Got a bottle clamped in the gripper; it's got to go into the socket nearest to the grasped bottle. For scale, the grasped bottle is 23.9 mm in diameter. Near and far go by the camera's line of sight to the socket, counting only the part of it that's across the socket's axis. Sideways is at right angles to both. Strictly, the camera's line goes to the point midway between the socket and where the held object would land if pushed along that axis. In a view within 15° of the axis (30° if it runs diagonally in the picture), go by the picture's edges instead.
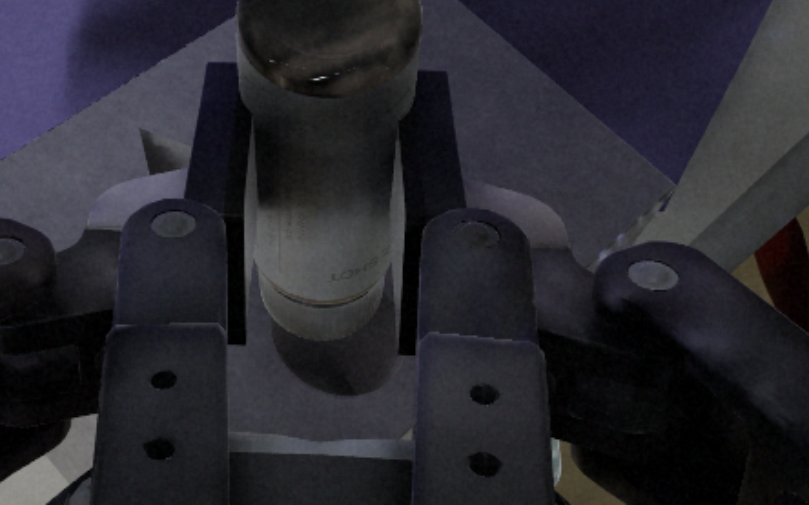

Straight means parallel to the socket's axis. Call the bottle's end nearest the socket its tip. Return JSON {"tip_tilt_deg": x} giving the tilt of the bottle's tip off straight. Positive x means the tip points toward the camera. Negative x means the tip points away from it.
{"tip_tilt_deg": -7}
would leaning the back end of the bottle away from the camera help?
yes
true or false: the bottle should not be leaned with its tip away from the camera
true
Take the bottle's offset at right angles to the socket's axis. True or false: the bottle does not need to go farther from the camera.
False
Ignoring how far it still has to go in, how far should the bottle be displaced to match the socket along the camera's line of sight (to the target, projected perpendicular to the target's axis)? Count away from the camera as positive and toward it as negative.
+12 mm
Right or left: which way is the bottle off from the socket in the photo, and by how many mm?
Left, 6 mm
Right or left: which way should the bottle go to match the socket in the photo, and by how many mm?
Right, 6 mm
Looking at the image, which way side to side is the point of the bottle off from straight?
Right
